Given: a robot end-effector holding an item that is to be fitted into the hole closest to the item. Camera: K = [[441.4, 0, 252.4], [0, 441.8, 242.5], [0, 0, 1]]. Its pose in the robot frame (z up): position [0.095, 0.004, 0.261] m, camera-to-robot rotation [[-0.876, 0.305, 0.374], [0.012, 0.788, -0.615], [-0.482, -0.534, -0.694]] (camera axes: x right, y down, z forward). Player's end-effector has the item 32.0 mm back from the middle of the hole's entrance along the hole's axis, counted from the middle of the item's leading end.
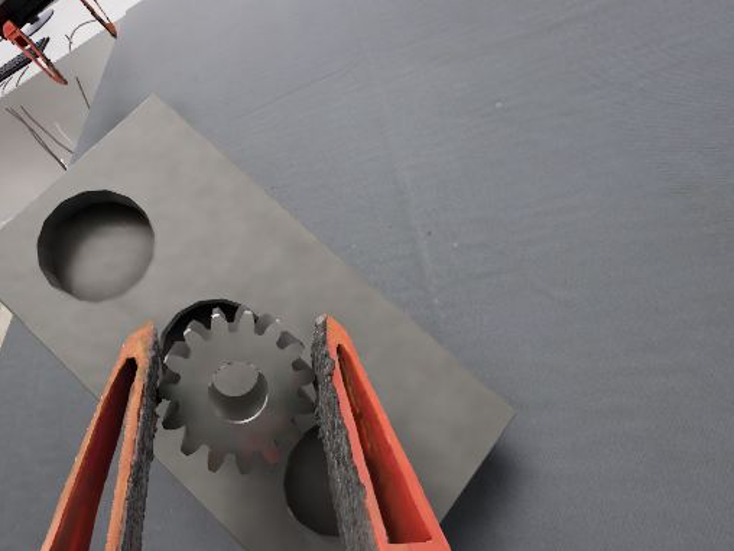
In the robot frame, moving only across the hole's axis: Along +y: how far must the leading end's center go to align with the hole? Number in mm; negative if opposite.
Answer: -2.7
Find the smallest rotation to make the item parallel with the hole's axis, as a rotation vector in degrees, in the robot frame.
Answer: [8, 1, 4]
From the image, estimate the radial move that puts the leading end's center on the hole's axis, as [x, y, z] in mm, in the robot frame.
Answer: [4.9, -2.7, 4.6]
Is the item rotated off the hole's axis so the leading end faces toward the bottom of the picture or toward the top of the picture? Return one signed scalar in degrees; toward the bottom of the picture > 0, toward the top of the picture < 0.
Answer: -9
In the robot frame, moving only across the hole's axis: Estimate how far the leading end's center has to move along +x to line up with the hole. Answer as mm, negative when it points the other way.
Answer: +4.9
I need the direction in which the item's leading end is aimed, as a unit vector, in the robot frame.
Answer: [0.47, -0.55, -0.69]
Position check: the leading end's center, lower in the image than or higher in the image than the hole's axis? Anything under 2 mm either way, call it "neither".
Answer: lower
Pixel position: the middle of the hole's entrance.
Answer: [215, 358]
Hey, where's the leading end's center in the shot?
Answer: [234, 371]
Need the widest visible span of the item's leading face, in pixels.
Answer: 135 px
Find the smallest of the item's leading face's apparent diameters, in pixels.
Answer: 130 px
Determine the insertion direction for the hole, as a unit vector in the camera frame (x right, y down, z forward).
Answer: [-0.06, 0.23, 0.97]
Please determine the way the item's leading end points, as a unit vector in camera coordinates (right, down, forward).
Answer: [-0.08, 0.08, 0.99]
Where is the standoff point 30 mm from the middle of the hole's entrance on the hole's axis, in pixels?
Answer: [214, 361]
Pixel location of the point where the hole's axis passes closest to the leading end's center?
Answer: [214, 361]
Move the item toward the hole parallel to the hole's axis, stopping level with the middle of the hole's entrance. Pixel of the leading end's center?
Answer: [232, 367]
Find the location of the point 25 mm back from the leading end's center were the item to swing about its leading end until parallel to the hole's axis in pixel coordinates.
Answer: [236, 376]
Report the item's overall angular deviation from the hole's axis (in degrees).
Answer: 9°
